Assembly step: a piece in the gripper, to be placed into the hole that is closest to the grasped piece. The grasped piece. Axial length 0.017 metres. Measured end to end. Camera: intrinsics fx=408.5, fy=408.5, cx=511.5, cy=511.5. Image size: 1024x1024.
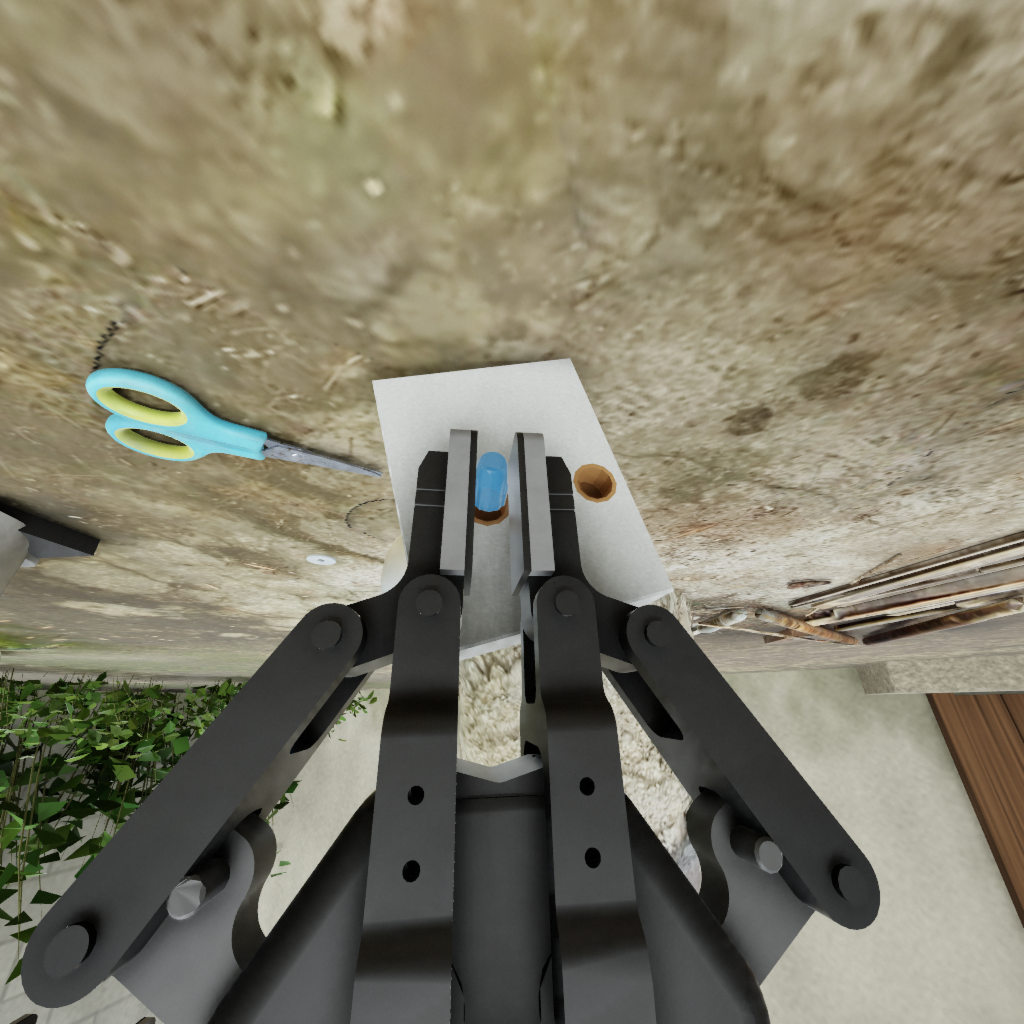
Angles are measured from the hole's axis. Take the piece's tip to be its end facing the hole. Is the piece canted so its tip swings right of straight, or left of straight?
Right
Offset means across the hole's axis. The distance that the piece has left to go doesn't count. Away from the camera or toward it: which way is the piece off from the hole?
away
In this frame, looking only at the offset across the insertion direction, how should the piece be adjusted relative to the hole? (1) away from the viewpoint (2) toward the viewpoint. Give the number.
2
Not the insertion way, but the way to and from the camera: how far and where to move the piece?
1 mm closer to the camera
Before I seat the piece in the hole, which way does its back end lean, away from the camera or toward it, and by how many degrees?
Away from the camera, by 9 degrees.
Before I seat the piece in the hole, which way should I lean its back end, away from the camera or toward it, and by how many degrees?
Toward the camera, by 9 degrees.
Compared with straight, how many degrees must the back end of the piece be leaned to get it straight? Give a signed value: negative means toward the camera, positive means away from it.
-9°
